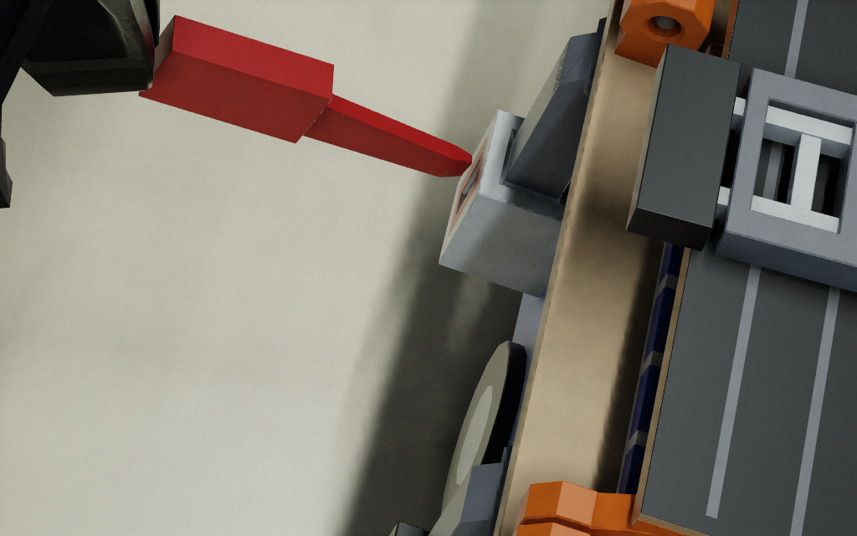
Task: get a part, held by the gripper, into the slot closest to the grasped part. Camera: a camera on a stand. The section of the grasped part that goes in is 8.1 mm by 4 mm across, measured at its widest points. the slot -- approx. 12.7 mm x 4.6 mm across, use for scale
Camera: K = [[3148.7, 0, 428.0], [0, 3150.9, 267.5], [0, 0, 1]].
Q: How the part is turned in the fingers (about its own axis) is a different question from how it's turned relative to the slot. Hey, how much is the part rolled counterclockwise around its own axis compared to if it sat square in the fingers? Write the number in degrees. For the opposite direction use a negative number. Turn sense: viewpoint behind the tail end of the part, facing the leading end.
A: 1
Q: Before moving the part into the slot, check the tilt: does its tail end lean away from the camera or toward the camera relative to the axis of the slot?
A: Toward
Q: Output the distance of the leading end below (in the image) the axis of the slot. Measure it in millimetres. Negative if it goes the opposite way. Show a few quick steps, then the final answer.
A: Leading end at (466, 166), slot at (468, 185)
Gap along the axis ≈ 2.0 mm
Pushed straight in, it lands at (475, 169)
Its miss has a component of 17.7 px up in the image
Scale that way ≈ 4.77 px/mm
Offset = 17.7 / 4.77 = 3.7 mm
So: -3.7
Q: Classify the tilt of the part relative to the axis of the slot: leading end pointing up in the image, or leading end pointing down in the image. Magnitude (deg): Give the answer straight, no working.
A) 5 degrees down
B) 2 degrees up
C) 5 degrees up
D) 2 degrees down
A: B
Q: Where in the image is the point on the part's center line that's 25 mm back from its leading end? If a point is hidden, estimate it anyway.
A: (358, 133)
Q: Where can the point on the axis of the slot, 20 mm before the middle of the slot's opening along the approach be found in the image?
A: (379, 155)
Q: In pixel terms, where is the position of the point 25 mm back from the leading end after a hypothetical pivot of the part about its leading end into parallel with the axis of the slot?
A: (353, 128)
